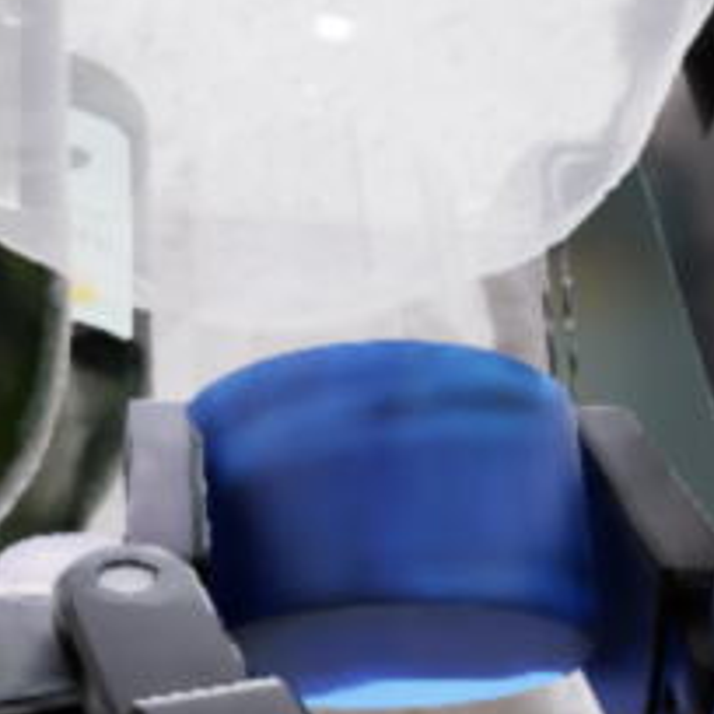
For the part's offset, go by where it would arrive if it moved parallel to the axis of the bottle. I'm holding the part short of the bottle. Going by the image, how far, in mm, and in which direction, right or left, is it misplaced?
5 mm, right

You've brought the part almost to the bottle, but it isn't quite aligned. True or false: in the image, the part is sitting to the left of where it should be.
False

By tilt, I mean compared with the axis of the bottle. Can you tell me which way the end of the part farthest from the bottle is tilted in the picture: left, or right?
Left

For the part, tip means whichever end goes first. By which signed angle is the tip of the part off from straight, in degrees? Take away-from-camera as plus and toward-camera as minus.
-10°

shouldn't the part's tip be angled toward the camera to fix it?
no
